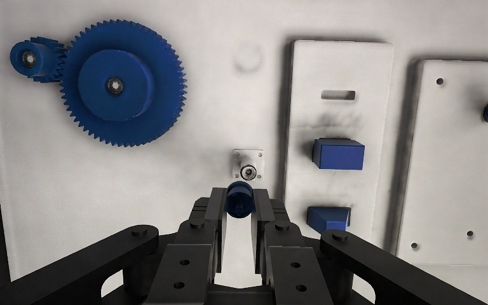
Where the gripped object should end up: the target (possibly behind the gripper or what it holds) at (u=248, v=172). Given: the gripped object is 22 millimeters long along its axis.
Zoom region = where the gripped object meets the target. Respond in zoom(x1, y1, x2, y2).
zoom(190, 140, 290, 240)
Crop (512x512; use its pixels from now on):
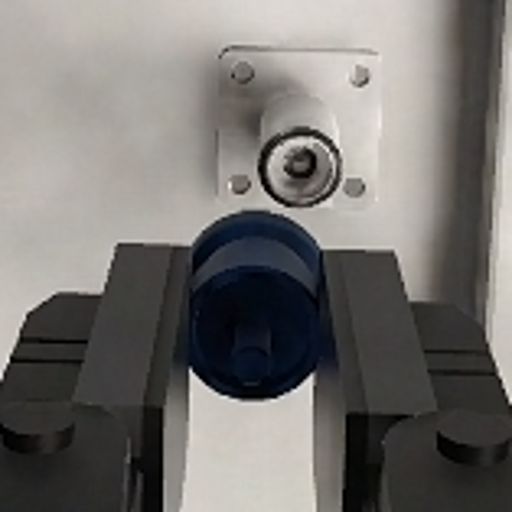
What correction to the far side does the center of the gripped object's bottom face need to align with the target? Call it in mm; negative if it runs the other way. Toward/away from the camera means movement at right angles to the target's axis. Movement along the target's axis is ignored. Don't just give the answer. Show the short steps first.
Leading end at (255, 277), target at (300, 169)
Gap along the axis ≈ 1.8 mm
Pushed straight on, it lands at (255, 271)
Its miss has a component of 102.6 px to the far side
Scale that way ≈ 9.57 px/mm
Offset = 102.6 / 9.57 = 10.7 mm
=> -10.7
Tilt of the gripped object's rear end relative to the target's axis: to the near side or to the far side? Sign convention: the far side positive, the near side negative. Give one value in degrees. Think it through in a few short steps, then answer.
Leading end at (255, 277)
20 mm back along its center line: (251, 358)
If it were straight, that would be at (252, 355)
The difference has a component of 2.6 px to the far side
At about 10.66 px/mm, that's 2.6 / 10.66 = 0.2 mm
Its rear end leans asin(0.2 / 20) = 1° that way, so its leading end points to the near side
=> 1
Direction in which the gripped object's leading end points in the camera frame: [0.00, -0.23, 0.97]
